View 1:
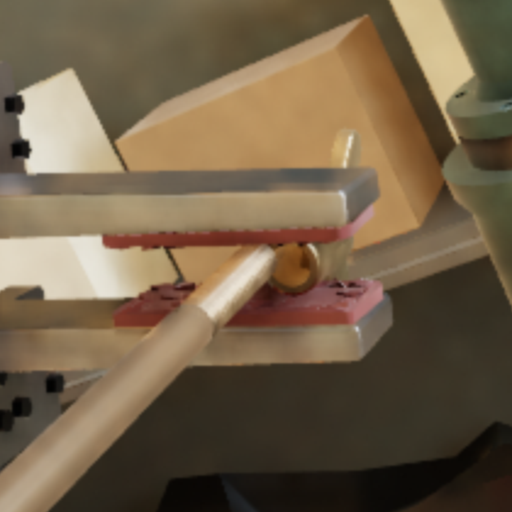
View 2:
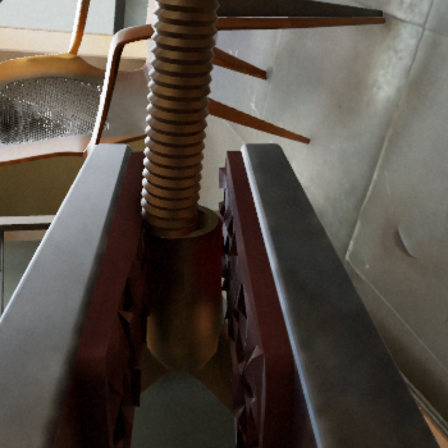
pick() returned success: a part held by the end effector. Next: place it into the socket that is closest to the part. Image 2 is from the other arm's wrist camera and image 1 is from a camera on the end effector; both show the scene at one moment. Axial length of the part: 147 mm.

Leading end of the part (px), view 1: [259, 258]
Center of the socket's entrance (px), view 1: [290, 265]
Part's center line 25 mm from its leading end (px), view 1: [194, 322]
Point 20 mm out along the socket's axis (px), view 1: [244, 304]
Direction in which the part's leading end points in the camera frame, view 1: [0.34, -0.28, 0.90]
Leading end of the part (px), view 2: [167, 228]
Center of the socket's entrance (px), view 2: [182, 219]
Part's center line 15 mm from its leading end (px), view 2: [178, 101]
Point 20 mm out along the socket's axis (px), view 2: [180, 54]
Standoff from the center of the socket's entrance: 0.12 cm
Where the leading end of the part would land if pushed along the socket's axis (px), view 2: [168, 238]
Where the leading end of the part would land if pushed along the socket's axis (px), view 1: [261, 256]

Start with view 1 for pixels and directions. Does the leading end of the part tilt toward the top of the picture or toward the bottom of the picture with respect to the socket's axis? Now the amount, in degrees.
Up, 5°

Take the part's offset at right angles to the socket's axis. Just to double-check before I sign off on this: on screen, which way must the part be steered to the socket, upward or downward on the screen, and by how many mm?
Downward, 1.0 mm

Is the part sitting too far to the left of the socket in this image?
Yes

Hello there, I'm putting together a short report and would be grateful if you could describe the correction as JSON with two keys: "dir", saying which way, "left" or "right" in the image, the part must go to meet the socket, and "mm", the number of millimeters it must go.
{"dir": "right", "mm": 4.6}

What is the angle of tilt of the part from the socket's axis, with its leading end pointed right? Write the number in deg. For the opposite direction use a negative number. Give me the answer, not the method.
+1

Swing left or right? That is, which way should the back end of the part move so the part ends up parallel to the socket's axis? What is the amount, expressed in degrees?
Right, 1°
